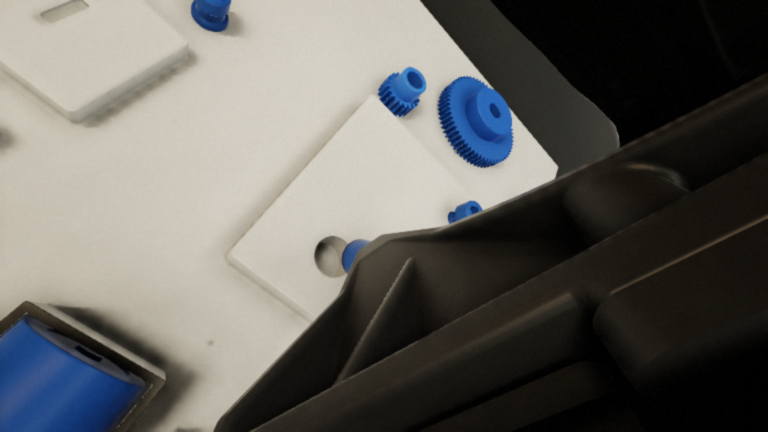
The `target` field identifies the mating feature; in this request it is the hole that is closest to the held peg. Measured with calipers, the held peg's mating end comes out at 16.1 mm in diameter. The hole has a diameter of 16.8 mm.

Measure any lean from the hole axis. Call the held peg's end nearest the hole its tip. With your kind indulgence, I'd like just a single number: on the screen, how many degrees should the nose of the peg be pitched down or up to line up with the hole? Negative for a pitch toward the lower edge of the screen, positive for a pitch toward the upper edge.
-14.2°
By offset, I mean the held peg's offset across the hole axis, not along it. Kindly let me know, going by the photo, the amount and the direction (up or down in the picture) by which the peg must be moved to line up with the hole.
Up, 4.0 mm
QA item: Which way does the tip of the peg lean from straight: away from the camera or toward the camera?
The tip leans 9.0° away from the camera.
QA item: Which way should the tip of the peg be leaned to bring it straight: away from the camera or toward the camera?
The tip should be leaned 9.0° toward the camera.
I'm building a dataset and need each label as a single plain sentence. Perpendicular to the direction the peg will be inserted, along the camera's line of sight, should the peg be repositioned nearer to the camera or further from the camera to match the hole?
It should be repositioned nearer to the camera.
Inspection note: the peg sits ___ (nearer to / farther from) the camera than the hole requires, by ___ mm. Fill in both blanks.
Farther from, 8.9 mm
